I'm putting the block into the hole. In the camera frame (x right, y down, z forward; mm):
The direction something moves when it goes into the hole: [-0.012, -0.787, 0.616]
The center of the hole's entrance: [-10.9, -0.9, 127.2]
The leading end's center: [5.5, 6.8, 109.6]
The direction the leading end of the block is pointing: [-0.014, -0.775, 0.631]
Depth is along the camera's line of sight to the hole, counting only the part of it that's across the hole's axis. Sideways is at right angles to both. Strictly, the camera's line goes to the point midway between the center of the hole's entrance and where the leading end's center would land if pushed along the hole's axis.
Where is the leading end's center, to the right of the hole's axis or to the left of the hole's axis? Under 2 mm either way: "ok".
Right
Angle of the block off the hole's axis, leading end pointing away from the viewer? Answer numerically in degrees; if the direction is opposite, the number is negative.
1
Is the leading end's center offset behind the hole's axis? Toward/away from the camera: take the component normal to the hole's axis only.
No
